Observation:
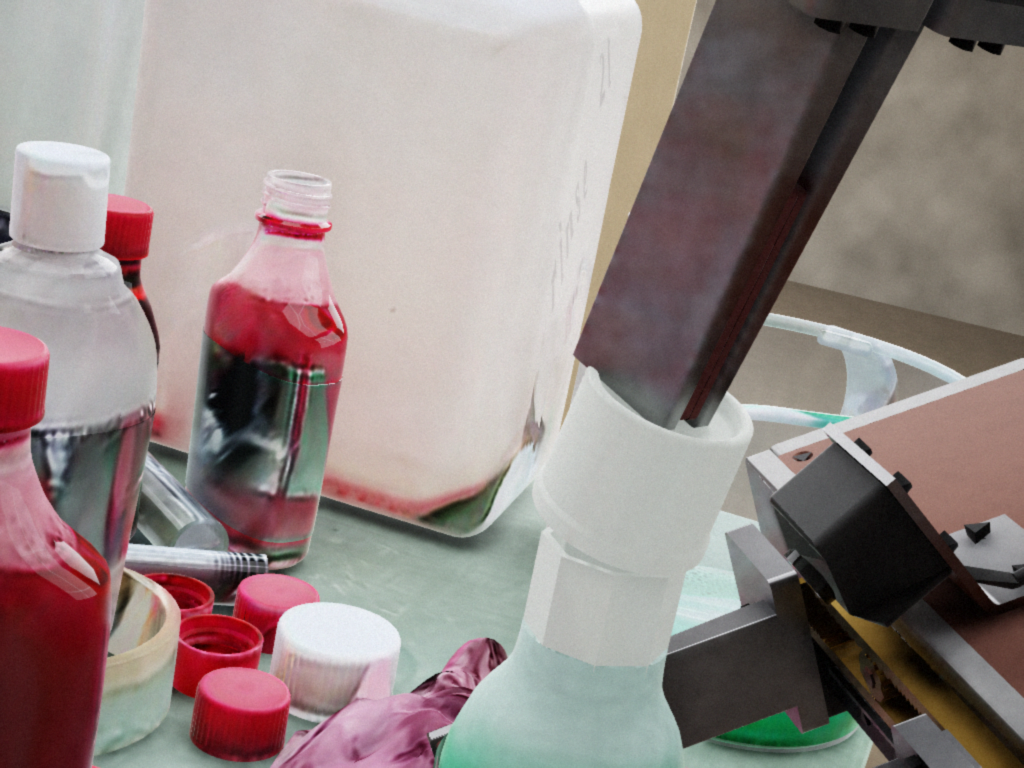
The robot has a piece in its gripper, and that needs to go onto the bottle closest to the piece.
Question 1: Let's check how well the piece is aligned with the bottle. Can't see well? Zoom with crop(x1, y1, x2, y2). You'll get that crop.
crop(510, 300, 810, 600)
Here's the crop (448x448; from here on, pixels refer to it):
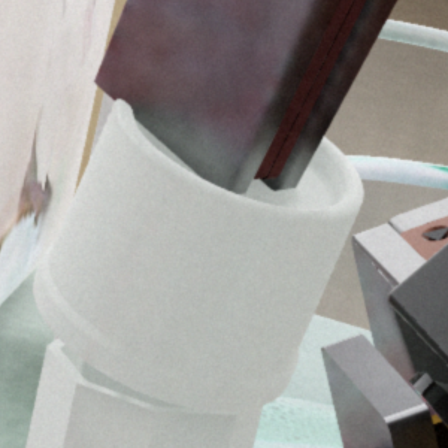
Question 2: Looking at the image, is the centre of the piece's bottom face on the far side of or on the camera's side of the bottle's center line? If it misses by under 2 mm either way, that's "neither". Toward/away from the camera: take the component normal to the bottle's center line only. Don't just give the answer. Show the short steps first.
Bottom at (158, 336), bottle at (156, 367)
Gap along the axis ≈ 5.3 mm
Pushed straight on, it lands at (148, 378)
Its miss has a component of 12.6 px towards the camera
Scale that way ≈ 3.25 px/mm
Offset = 12.6 / 3.25 = 3.9 mm
=> Camera's side
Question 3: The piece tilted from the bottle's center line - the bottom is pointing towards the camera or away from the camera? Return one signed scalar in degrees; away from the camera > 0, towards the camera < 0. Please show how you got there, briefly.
If it were straight, the piece would be seen about 69° from end-on
It's seen about 62° from end-on
Its upper end leans 69 - 62 = 7° towards the camera, so its bottom points away from the camera
=> 7
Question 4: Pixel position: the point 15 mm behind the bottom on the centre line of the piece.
(205, 227)
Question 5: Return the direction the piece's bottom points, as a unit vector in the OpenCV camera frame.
[-0.33, 0.85, 0.42]
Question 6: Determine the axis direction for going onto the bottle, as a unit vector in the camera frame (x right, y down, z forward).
[-0.19, 0.94, 0.30]
